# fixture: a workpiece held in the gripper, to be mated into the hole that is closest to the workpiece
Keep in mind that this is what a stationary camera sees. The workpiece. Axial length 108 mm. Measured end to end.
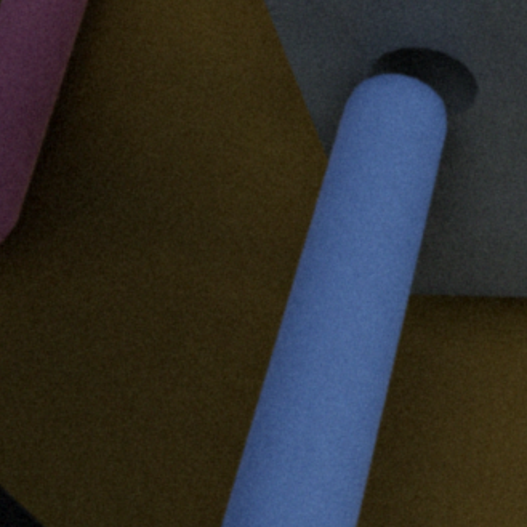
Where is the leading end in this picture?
(400, 101)
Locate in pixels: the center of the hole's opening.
(423, 83)
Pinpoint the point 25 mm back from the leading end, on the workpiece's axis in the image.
(355, 270)
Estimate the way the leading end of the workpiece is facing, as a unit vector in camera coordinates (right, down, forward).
[0.19, -0.68, 0.71]
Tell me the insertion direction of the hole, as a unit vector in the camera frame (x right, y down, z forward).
[0.18, -0.69, 0.70]
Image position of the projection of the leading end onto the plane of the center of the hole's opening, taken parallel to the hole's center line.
(403, 85)
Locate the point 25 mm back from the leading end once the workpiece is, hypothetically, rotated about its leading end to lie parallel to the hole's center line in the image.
(359, 272)
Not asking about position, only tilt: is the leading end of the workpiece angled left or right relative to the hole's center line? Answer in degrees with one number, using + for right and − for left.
1
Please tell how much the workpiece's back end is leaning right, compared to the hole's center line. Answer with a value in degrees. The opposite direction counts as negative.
-1
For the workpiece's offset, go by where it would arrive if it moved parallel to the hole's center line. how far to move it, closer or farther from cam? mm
closer, 1.2 mm
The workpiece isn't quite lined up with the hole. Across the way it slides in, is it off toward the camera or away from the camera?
away
